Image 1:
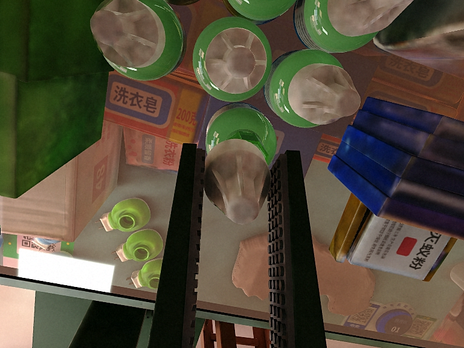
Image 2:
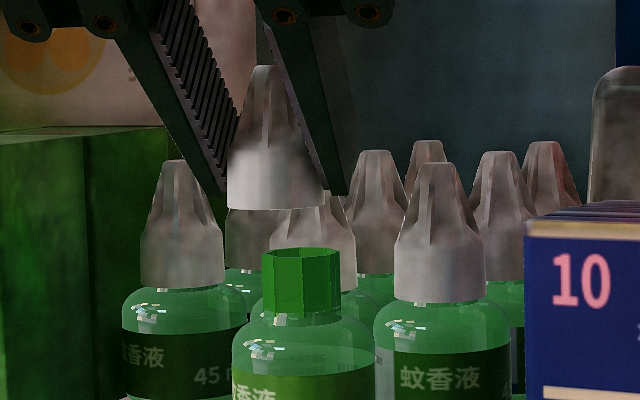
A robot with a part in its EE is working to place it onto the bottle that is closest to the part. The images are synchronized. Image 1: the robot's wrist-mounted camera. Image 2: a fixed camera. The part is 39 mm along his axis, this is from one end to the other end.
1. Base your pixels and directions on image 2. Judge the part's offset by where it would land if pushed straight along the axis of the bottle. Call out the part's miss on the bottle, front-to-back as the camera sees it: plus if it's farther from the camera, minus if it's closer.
+2 mm

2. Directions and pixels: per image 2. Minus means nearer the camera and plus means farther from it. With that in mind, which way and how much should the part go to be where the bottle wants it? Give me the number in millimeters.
-2 mm

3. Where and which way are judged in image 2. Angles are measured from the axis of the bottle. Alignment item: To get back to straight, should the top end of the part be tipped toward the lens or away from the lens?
The top end should be tipped 2° toward the lens.

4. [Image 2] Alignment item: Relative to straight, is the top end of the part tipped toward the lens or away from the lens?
The top end is tipped 2° away from the lens.

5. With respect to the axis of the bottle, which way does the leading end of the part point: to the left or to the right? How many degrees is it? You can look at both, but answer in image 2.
0°

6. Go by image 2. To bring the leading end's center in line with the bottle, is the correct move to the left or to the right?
Right

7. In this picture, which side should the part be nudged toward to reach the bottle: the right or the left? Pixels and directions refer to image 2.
It should be nudged toward the right.
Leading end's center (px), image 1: (234, 169)
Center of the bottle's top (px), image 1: (246, 160)
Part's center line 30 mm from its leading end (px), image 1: (240, 198)
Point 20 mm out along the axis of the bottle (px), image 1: (251, 176)
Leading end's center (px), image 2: (276, 206)
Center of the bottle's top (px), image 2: (300, 252)
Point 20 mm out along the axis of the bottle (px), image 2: (298, 180)
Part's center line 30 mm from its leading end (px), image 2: (272, 98)
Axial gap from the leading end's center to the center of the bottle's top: 13 mm
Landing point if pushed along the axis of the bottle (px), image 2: (277, 252)
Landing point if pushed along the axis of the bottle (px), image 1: (232, 159)
